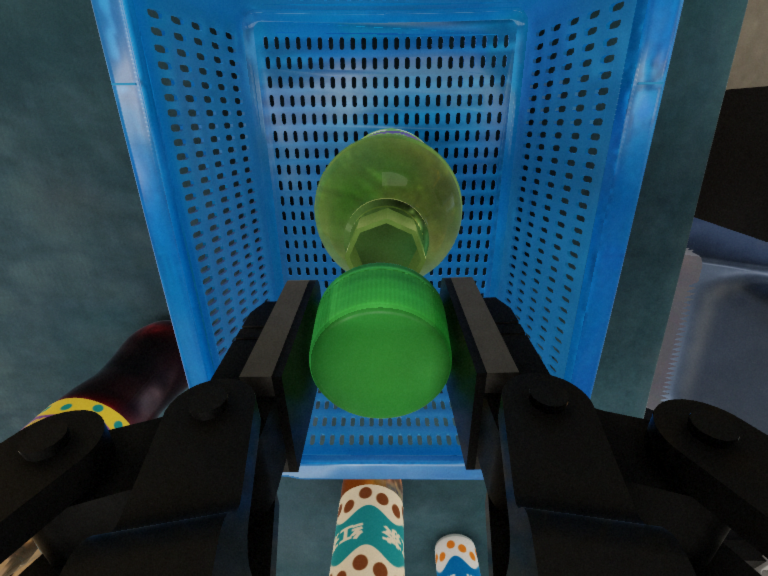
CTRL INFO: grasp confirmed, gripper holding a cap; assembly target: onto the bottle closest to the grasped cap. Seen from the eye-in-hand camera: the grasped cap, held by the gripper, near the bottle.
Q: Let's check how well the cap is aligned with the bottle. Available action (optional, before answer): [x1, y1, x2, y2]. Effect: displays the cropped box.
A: [210, 140, 490, 420]
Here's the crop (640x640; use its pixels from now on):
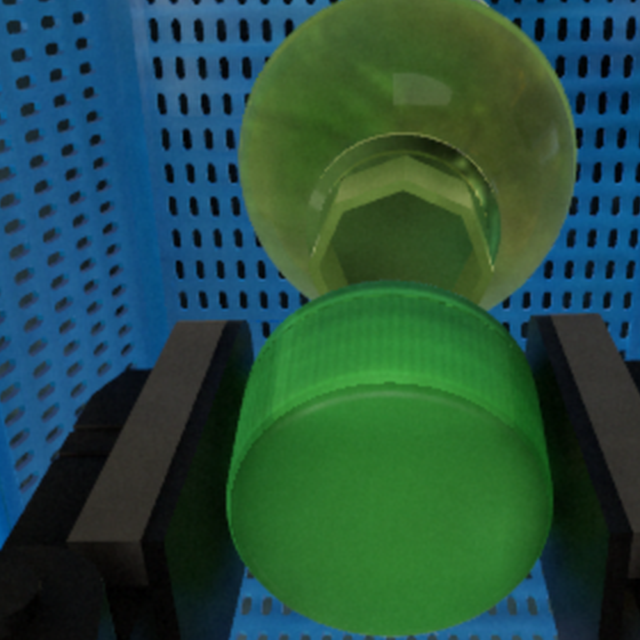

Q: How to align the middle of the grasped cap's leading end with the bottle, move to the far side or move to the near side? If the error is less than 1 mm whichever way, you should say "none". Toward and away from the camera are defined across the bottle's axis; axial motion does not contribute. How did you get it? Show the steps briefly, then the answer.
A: Leading end at [391, 411], bottle at [400, 270]
Gap along the axis ≈ 32.1 mm
Pushed straight on, it lands at [398, 302]
Its miss has a component of 31.5 px to the far side
Scale that way ≈ 6.86 px/mm
Offset = 31.5 / 6.86 = 4.6 mm
So: Near side

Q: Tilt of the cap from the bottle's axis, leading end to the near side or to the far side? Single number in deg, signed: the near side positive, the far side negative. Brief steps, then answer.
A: Leading end at [391, 411]
10 mm back along its center line: [390, 467]
If it were straight, that would be at [388, 460]
The difference has a component of 6.3 px to the far side
At about 8.99 px/mm, that's 6.3 / 8.99 = 0.7 mm
Its rear end leans asin(0.7 / 10) = 4° that way, so its leading end points to the near side
So: 4

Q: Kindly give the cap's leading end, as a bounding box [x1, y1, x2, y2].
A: [246, 278, 535, 526]

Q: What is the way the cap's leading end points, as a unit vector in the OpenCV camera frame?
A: [0.00, -0.46, 0.89]

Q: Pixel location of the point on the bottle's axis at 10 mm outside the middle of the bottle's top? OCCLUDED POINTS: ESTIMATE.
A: [398, 296]
